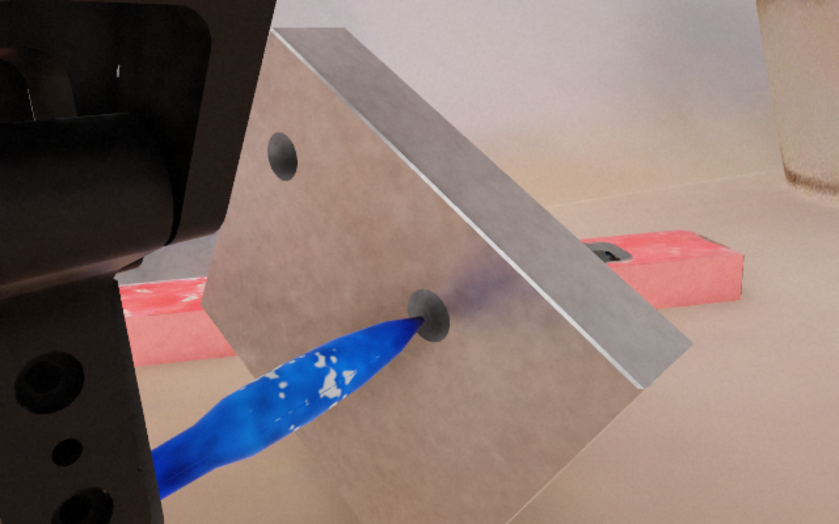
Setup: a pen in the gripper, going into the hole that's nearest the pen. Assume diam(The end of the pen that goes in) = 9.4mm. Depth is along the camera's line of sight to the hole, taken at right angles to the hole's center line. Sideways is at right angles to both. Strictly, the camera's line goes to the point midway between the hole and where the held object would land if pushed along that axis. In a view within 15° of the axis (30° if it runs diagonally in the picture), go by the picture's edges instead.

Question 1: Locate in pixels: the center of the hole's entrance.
(428, 315)
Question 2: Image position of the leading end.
(422, 319)
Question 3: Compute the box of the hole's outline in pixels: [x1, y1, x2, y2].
[407, 289, 449, 342]
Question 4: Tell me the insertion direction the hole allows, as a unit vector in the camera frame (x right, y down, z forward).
[0.67, -0.26, 0.70]
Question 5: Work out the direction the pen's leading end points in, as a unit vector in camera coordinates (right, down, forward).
[0.66, -0.32, 0.68]
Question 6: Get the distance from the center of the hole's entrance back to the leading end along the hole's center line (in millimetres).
2 mm
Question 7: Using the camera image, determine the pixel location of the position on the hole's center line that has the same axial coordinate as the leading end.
(421, 318)
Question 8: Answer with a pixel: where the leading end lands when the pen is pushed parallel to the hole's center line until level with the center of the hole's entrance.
(428, 316)
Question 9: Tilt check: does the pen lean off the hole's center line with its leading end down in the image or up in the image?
Up
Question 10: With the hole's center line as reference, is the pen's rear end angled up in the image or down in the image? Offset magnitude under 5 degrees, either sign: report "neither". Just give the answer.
neither
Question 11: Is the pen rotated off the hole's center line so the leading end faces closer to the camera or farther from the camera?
Closer
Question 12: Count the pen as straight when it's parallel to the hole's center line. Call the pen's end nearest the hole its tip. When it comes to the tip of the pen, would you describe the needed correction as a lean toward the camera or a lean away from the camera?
Away
